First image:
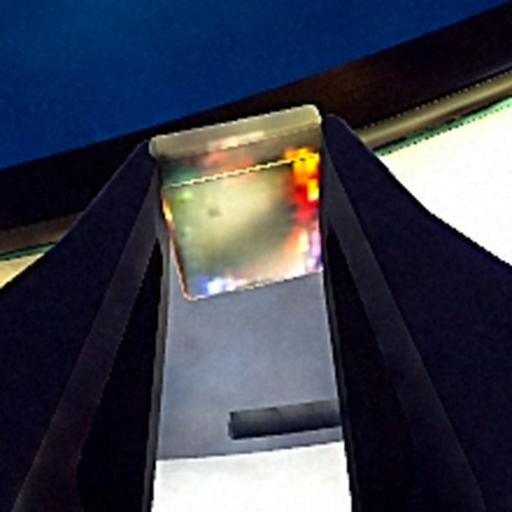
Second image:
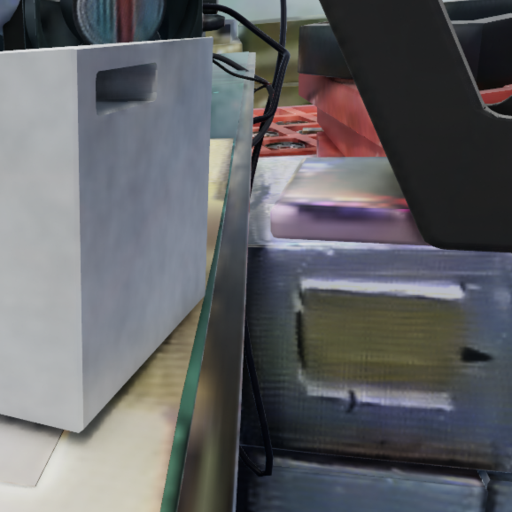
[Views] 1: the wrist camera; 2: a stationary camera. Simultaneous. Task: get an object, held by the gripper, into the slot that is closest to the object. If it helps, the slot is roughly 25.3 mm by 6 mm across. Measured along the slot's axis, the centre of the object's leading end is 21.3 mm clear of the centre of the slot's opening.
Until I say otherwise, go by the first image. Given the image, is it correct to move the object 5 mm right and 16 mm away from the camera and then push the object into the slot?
Not yet. That move goes the wrong way. Twist the object 8° clockwise, as seen from its tail end. Move the object 5 mm right and 16 mm toward the camera. Then push it straight in.

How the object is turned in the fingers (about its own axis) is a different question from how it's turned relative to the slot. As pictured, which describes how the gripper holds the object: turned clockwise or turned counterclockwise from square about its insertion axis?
It's held turned counterclockwise from square.
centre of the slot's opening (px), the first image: [303, 417]
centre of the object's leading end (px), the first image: [255, 277]
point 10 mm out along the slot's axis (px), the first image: [300, 388]
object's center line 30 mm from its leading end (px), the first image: [237, 146]
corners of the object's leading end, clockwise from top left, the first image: [181, 282], [322, 251], [330, 270], [185, 303]
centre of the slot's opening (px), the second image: [129, 87]
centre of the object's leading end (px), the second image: [285, 194]
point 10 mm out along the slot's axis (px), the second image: [198, 85]
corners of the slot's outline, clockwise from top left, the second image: [95, 71], [157, 62], [157, 100], [96, 117]
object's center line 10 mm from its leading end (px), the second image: [366, 196]
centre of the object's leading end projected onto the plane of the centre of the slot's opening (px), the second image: [140, 188]
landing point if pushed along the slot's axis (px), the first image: [266, 348]

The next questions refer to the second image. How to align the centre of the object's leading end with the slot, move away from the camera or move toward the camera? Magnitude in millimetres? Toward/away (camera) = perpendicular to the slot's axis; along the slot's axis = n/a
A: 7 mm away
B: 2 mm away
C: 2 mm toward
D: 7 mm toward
D

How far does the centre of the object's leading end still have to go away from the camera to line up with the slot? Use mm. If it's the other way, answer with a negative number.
-7
